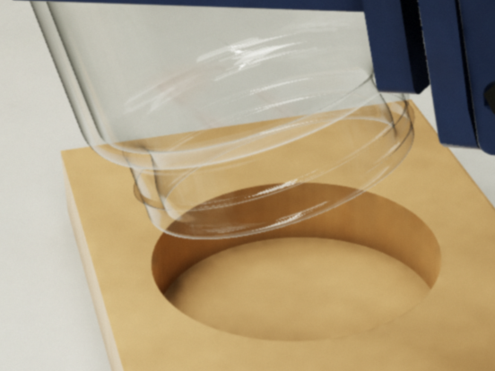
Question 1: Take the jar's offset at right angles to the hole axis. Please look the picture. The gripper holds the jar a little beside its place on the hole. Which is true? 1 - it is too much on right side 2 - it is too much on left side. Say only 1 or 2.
2
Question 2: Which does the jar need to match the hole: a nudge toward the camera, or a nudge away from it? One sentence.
It needs a nudge toward the camera.
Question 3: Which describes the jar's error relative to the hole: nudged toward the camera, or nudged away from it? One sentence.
It's nudged away from the camera.
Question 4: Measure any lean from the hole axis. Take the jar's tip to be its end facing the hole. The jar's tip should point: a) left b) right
a
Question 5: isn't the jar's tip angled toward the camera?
yes
